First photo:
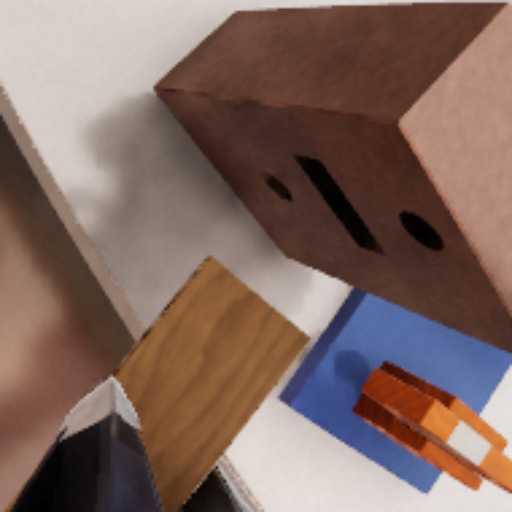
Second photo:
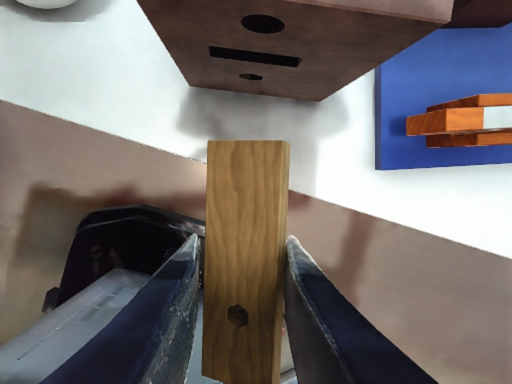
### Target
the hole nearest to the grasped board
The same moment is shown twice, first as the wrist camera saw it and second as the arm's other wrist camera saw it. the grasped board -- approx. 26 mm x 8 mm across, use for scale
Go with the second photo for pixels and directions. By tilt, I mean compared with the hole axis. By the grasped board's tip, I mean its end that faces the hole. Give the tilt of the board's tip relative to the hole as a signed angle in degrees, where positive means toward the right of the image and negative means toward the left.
-4°

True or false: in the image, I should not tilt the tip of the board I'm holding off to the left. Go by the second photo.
True

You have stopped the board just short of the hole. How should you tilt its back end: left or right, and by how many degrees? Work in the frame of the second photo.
Left, 4°

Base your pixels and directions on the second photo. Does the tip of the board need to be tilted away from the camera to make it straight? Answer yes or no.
no

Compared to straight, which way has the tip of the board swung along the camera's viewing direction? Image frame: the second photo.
Away from the camera
